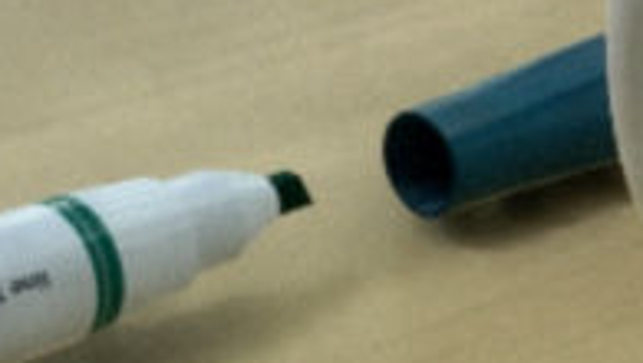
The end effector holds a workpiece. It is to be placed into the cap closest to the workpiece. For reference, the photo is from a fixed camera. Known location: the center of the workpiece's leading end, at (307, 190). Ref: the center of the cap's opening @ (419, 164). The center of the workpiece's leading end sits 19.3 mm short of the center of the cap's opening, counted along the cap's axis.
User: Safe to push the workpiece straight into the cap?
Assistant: Yes. It's lined up and straight, so guide it straight in.
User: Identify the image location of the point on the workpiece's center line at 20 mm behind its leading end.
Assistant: (188, 233)
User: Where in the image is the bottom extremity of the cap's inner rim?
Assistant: (437, 212)
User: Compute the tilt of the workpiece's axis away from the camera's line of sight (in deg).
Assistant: 52
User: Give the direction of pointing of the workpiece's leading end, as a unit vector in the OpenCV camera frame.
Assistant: [0.76, -0.27, 0.60]
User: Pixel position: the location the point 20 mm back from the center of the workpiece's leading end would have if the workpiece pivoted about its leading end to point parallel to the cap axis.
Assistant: (187, 233)
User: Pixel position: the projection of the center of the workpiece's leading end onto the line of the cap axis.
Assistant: (307, 205)
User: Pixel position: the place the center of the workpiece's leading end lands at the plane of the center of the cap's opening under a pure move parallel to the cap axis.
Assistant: (419, 150)
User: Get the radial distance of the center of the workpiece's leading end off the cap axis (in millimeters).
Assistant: 1.9
